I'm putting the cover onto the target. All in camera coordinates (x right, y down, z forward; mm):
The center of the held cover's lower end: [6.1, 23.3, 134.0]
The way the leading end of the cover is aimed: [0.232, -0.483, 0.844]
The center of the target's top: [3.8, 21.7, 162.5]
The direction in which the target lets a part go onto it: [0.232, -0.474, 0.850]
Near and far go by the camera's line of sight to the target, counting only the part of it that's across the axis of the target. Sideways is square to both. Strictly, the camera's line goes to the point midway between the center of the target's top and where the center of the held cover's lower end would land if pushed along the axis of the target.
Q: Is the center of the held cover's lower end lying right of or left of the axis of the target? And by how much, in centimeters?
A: Right, 0.50 cm

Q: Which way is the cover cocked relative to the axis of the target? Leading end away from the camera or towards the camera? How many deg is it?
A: Towards, 1°

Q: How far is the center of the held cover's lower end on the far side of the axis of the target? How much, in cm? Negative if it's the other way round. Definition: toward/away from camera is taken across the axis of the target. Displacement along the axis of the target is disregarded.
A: -1.41
